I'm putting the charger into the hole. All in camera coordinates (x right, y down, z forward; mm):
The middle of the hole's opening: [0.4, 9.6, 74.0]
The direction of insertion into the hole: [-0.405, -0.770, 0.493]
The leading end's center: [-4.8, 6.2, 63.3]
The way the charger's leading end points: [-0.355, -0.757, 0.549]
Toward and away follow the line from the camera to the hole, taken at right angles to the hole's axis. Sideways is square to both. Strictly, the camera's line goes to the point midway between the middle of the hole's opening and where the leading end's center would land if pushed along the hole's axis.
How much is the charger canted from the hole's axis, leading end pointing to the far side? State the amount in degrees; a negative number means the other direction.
3.6
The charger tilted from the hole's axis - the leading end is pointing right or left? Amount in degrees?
2.6° right
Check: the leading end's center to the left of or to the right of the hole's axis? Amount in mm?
4 mm left
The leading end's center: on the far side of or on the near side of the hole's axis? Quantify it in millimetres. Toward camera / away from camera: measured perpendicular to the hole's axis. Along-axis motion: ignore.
12 mm to the near side
